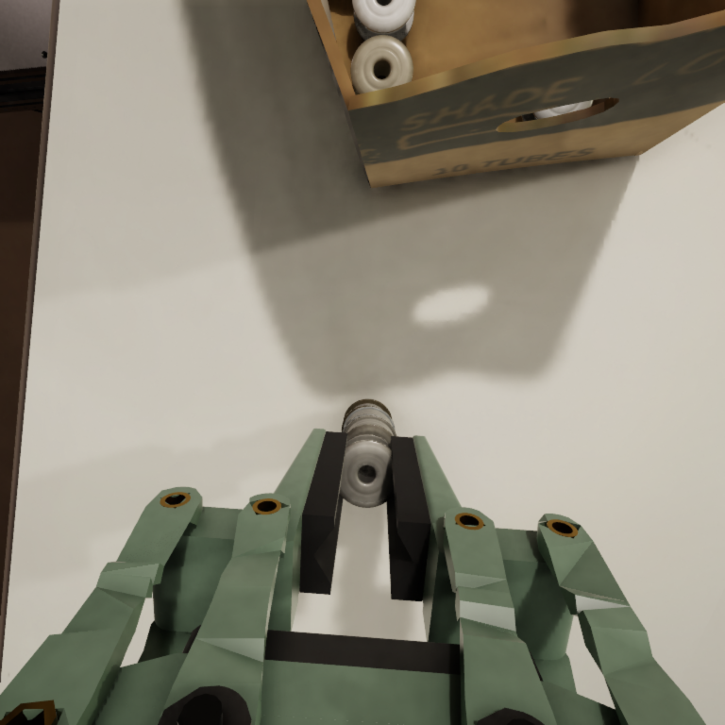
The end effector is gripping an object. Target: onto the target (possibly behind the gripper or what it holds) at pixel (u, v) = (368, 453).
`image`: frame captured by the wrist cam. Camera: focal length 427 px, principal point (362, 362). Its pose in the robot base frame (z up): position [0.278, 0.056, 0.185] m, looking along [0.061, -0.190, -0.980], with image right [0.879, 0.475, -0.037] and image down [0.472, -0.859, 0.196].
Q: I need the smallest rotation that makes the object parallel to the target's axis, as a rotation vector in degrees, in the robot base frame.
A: [10, 4, 0]
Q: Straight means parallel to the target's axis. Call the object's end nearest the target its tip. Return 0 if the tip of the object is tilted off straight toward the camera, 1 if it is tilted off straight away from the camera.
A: 1
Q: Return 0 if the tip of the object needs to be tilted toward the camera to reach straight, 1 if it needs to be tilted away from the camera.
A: 0
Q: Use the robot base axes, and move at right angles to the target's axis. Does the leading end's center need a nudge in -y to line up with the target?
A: no
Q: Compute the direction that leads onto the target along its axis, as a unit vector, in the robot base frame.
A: [0.00, 0.00, -1.00]
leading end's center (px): (367, 465)
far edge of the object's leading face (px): (365, 496)
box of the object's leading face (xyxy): [335, 433, 398, 496]
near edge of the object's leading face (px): (368, 433)
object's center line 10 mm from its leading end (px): (366, 473)
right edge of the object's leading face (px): (398, 466)
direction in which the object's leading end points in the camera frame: [0.01, -0.02, 1.00]
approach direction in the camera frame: [0.04, -0.20, 0.98]
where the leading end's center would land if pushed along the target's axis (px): (367, 454)
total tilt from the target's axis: 10°
